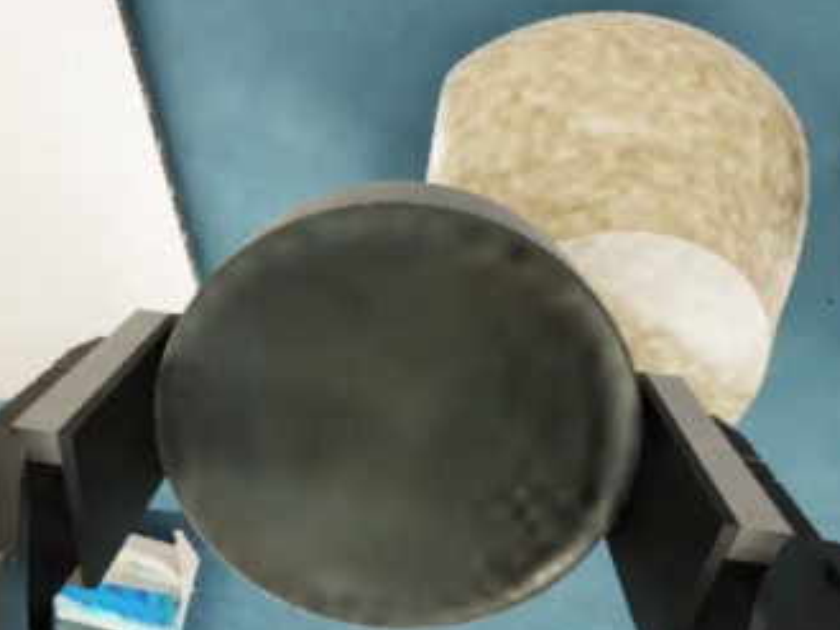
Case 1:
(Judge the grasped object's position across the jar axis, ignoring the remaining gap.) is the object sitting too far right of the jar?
no

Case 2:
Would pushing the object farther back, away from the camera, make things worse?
No

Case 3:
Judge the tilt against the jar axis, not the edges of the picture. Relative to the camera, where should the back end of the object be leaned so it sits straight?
Away from the camera

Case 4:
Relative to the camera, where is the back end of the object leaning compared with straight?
Toward the camera

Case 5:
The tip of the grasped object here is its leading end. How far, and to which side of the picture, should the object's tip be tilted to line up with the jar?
4° to the right

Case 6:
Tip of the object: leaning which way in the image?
Left

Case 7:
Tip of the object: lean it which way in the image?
Right
